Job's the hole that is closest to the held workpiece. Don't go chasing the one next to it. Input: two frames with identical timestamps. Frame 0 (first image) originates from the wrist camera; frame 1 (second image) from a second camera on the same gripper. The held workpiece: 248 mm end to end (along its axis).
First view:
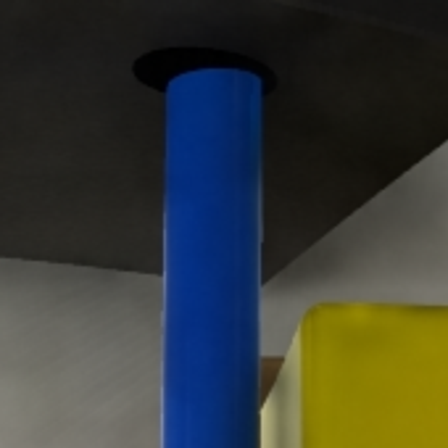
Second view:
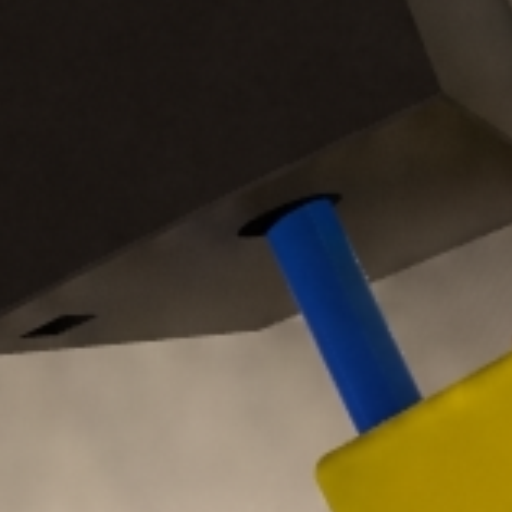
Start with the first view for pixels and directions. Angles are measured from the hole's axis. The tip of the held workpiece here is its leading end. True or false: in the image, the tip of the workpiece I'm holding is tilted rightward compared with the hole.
False
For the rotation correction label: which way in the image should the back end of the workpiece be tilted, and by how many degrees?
Left, 6°
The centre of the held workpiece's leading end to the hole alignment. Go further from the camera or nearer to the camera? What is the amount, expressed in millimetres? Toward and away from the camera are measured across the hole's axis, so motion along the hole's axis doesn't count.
0 mm
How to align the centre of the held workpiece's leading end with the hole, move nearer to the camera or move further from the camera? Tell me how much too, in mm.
0 mm
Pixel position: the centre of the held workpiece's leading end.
[214, 82]
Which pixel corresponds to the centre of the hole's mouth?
[204, 75]
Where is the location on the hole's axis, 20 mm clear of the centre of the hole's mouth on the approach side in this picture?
[179, 286]
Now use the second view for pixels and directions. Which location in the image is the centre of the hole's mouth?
[289, 215]
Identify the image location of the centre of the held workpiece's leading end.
[297, 217]
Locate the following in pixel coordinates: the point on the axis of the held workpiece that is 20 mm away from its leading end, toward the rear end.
[376, 382]
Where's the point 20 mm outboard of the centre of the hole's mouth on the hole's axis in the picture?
[350, 387]
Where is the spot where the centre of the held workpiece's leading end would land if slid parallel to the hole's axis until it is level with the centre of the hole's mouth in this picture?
[295, 212]
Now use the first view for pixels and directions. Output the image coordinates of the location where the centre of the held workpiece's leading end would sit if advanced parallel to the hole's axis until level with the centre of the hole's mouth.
[215, 76]
